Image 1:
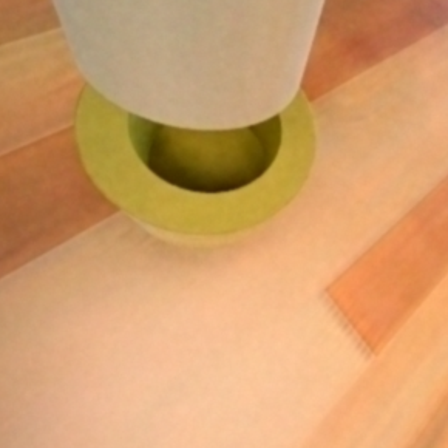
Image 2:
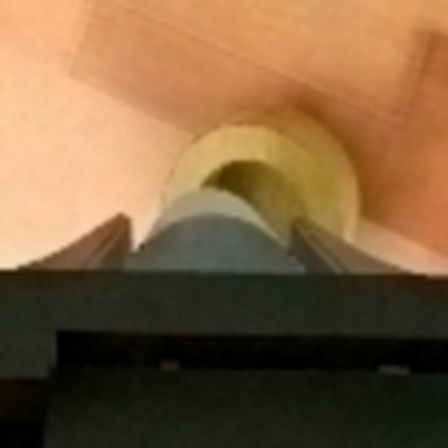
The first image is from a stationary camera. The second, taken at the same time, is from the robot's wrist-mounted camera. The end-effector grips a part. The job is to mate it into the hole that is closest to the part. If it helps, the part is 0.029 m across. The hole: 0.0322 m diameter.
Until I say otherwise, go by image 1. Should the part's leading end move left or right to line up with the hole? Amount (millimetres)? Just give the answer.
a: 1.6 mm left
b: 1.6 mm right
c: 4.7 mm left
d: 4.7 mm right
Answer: b
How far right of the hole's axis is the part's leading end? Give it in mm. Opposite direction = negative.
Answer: -1.6
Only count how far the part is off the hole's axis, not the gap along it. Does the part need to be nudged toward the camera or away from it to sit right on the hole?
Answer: Away from it
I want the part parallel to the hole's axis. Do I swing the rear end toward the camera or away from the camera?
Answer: toward
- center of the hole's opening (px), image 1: (211, 124)
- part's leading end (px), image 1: (200, 54)
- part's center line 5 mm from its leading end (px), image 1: (200, 22)
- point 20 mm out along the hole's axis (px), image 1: (212, 77)
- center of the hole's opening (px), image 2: (249, 224)
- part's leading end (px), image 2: (209, 257)
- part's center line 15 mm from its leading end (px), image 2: (209, 265)
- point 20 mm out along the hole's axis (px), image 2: (232, 245)
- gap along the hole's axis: 30.6 mm
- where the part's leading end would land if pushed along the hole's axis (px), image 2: (237, 224)
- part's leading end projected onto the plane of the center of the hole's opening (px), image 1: (203, 135)
